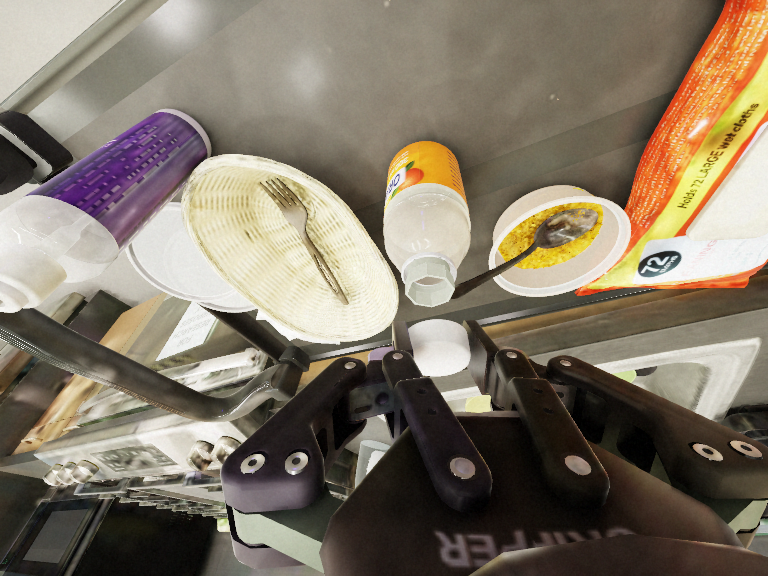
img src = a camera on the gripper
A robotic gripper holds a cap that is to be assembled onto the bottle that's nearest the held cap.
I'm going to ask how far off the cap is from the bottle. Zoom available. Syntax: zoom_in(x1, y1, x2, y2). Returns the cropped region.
zoom_in(390, 250, 520, 380)
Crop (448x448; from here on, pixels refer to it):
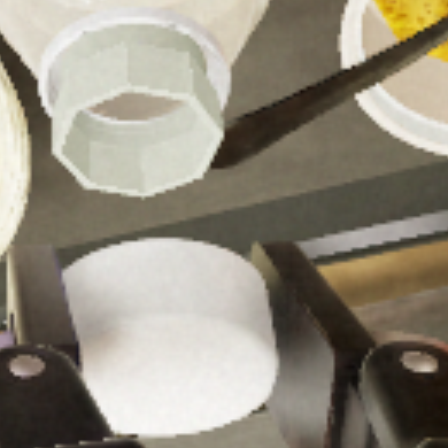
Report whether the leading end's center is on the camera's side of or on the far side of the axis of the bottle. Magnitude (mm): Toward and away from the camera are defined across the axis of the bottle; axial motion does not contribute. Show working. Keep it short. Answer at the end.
Leading end at (155, 304), bottle at (137, 144)
Gap along the axis ≈ 28.4 mm
Pushed straight on, it lands at (144, 166)
Its miss has a component of 21.7 px away from the camera
Scale that way ≈ 3.86 px/mm
Offset = 21.7 / 3.86 = 5.6 mm
So: 5.6 mm to the far side
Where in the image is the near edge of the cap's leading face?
(150, 238)
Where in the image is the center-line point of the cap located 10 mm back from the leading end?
(160, 361)
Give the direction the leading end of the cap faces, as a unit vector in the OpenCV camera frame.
[0.04, -0.73, 0.68]
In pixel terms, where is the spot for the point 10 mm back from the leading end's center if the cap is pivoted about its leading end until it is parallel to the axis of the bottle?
(160, 361)
